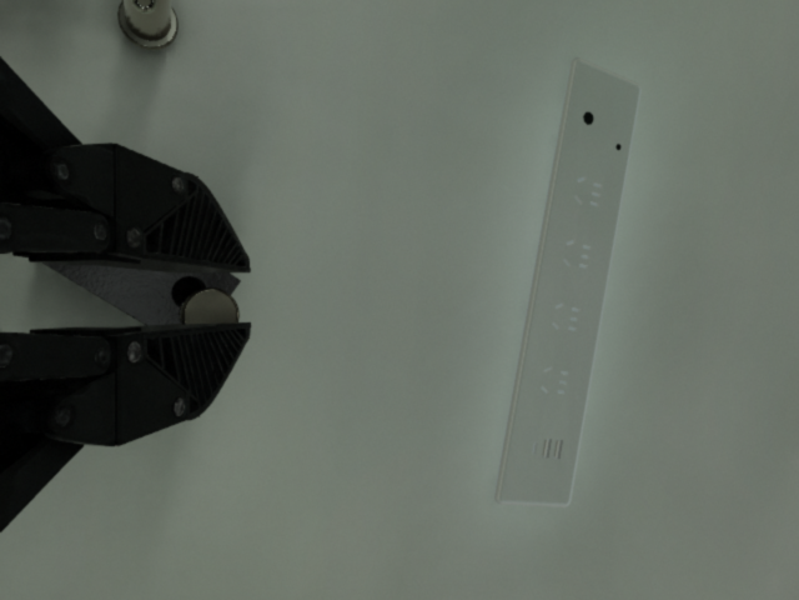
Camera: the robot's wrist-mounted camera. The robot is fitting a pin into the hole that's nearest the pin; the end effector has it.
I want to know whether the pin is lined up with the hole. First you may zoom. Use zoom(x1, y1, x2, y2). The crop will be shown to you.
zoom(120, 260, 260, 400)
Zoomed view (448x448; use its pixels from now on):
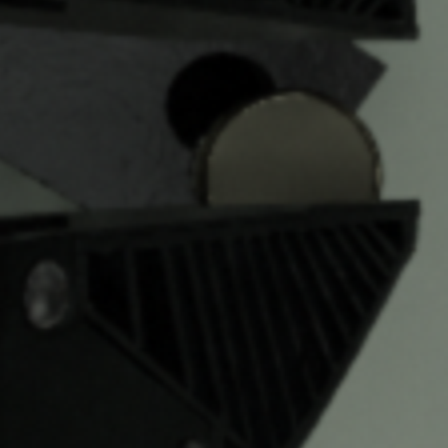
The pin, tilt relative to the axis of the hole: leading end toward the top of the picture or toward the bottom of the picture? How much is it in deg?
down, 3 degrees
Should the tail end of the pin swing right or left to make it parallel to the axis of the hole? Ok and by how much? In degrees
left, 1 degree
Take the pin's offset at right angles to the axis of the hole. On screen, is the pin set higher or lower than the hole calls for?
lower
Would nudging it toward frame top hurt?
No
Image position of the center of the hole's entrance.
(223, 106)
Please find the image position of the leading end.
(243, 172)
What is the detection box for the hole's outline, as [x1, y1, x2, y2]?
[165, 52, 280, 160]
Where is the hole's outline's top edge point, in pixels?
(222, 52)
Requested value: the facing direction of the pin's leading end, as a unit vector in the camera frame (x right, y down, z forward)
[-0.40, 0.02, 0.91]
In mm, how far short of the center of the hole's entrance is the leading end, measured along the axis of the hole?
Hard to tell when looking along the axis: probably 0 to 21 mm. A look from the side would settle it.
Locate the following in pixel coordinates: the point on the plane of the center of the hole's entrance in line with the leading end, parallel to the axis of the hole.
(241, 171)
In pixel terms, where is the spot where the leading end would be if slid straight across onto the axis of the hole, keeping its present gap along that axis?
(224, 107)
